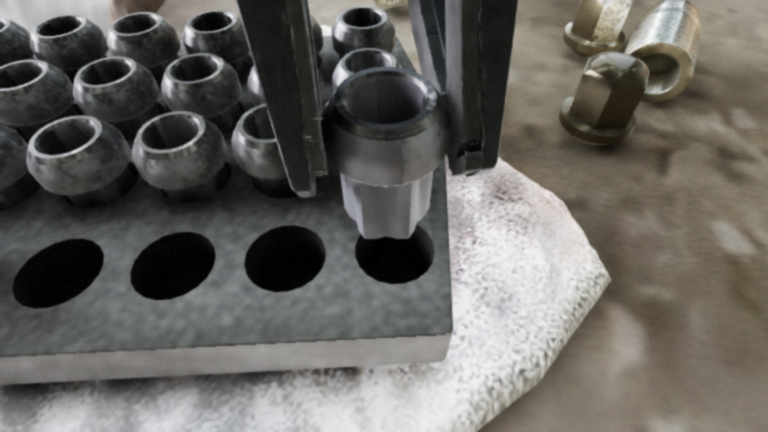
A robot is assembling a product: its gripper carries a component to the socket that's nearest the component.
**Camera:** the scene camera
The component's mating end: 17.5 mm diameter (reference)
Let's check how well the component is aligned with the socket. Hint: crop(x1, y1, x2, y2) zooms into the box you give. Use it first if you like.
crop(270, 40, 580, 350)
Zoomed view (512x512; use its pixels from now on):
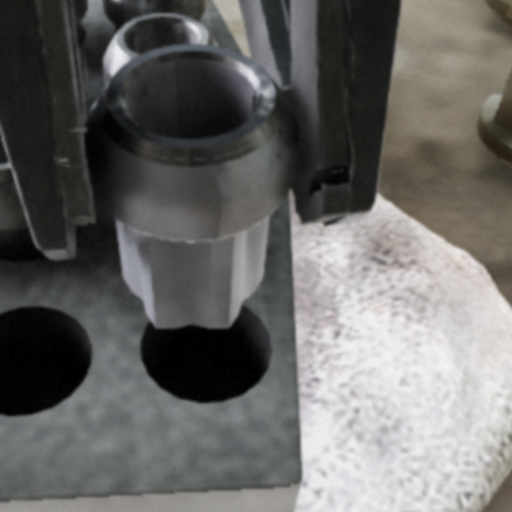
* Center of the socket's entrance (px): (206,346)
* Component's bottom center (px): (192,280)
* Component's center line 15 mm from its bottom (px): (192,194)
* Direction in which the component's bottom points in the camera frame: [0.01, 0.62, 0.79]
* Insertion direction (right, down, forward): [0.01, 0.64, 0.77]
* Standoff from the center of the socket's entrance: 14 mm
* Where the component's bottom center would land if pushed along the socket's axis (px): (193,345)
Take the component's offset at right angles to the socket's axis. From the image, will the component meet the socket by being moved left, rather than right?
No
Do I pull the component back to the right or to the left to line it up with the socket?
right
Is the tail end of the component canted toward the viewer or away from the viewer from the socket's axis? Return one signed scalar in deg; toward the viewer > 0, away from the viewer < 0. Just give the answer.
+1.5
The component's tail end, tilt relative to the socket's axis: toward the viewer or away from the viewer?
Toward
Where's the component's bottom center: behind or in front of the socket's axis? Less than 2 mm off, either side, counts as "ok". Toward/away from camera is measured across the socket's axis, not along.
ok
